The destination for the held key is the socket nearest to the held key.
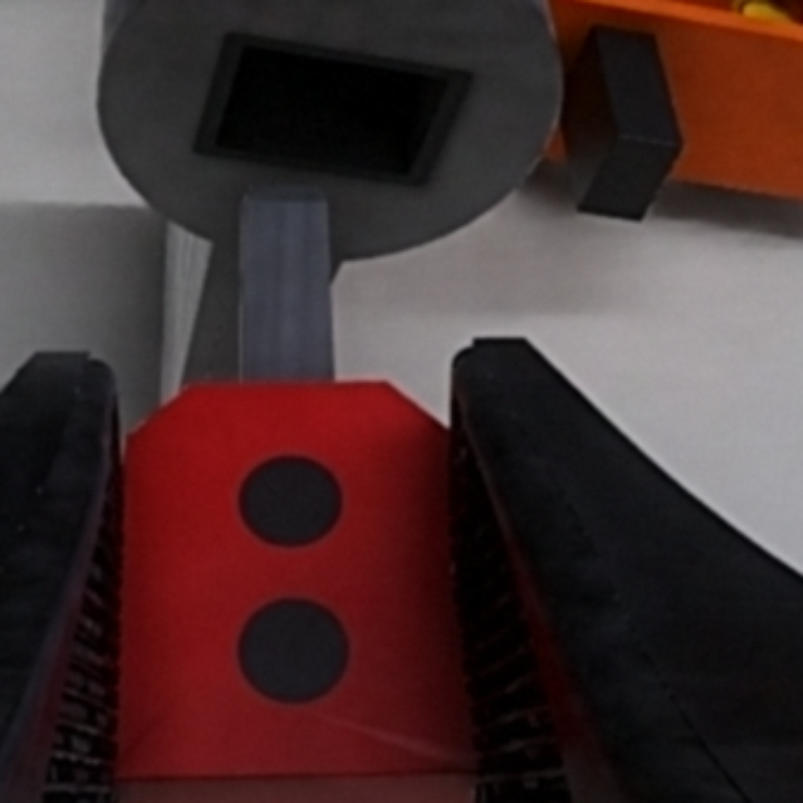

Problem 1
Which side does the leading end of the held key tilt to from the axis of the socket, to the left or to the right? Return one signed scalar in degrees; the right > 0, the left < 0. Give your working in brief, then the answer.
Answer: Leading end at (283, 188)
50 mm back along its center line: (294, 699)
If it were straight, that would be at (301, 688)
The difference has a component of 8.0 px to the left
At about 13.69 px/mm, that's 8.0 / 13.69 = 0.6 mm
Its rear end leans asin(0.6 / 50) = 1° that way, so its leading end points to the right
Answer: 1
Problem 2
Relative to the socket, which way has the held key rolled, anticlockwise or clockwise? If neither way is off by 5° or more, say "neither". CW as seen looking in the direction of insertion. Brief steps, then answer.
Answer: Across its leading end, its midline runs from (246, 188) to (321, 187)
Matched to the socket, that would run from (247, 182) to (320, 193)
So it's rolled about 14° anticlockwise
Answer: Anticlockwise
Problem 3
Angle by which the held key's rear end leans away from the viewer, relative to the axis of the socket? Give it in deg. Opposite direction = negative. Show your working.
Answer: If it were straight, the held key would be seen about 47° from end-on
It's seen about 49° from end-on
Its rear end leans 49 - 47 = 2° away from the viewer, so its leading end points toward the viewer
Answer: 2
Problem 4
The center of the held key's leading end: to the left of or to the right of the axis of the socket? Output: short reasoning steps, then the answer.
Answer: Leading end at (283, 188), socket at (330, 113)
Gap along the axis ≈ 8.7 mm
Pushed straight in, it lands at (281, 123)
Its miss has a component of 48.9 px to the left
Scale that way ≈ 10.15 px/mm
Offset = 48.9 / 10.15 = 4.8 mm
Answer: Left
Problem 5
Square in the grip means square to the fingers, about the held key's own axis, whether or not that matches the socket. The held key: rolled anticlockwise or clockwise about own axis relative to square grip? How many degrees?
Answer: 0°
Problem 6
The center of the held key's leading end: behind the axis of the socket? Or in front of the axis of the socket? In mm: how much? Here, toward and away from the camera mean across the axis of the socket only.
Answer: Behind, 1.1 mm
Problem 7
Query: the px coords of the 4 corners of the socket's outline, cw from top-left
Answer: (244, 44), (450, 79), (409, 176), (213, 146)
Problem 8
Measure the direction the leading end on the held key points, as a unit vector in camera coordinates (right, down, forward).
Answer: [-0.02, -0.73, 0.68]
